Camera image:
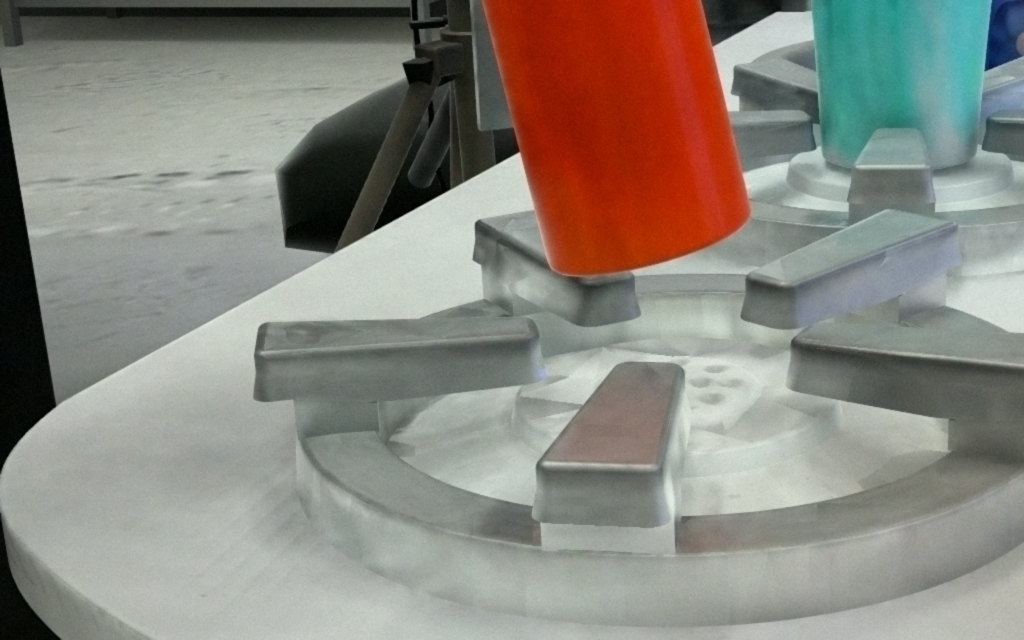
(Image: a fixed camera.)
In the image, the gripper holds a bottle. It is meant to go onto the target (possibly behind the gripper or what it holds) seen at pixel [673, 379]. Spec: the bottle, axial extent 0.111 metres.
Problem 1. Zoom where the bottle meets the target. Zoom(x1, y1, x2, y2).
zoom(450, 0, 1010, 560)
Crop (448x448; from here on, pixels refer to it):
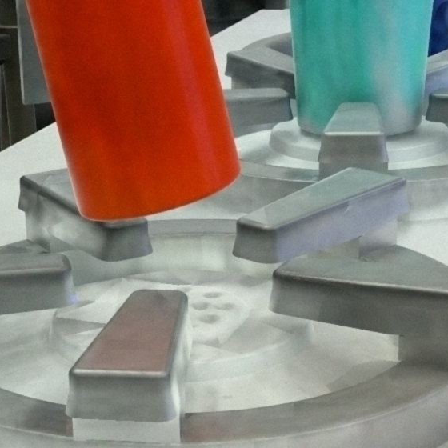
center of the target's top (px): [179, 303]
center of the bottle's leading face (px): [160, 194]
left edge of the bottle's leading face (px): [80, 214]
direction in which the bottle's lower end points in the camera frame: [0.27, 0.93, 0.24]
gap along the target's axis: 23.7 mm
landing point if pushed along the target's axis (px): [164, 298]
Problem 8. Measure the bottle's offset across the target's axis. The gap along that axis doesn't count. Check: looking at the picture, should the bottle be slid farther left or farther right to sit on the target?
Farther right
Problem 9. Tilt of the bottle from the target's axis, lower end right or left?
right
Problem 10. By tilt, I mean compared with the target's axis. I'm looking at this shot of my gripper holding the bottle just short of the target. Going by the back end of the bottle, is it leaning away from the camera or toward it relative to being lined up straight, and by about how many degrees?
Away from the camera, 3°
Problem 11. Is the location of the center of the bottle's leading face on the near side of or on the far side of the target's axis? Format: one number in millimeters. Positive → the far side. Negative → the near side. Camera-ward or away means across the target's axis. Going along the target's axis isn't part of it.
+3.7
